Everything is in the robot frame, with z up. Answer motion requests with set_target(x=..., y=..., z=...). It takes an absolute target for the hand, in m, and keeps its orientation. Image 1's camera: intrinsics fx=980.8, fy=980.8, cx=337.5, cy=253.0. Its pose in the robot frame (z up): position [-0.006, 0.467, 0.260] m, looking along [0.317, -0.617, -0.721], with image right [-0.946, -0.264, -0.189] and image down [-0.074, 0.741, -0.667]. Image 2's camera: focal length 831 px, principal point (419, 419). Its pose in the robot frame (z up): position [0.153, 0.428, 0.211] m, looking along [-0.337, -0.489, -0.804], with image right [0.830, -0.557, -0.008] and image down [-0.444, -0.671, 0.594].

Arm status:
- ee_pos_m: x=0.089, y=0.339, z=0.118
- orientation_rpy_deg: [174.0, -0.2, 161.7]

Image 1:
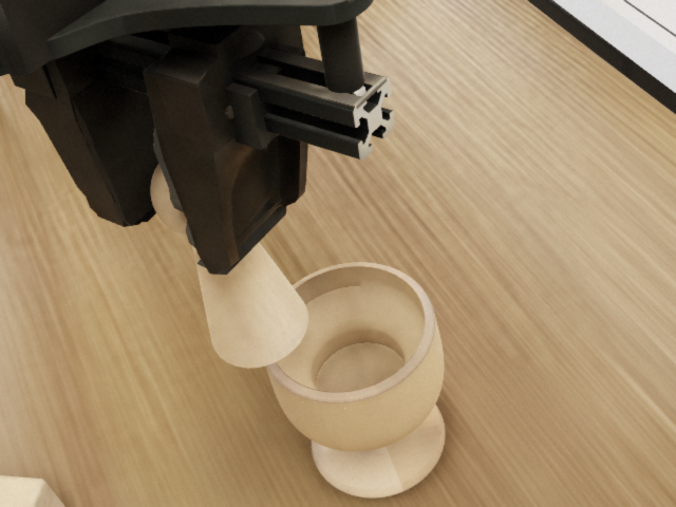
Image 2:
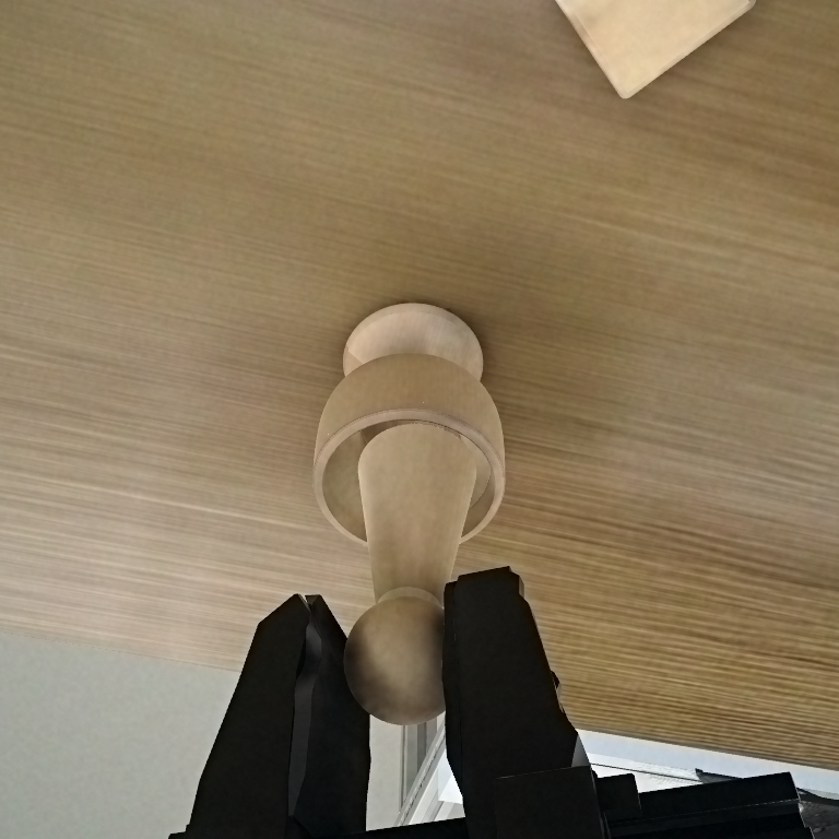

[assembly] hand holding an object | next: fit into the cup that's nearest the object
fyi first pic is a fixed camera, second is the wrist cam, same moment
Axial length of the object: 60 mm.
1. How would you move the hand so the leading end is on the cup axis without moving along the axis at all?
set_target(x=0.075, y=0.322, z=0.118)
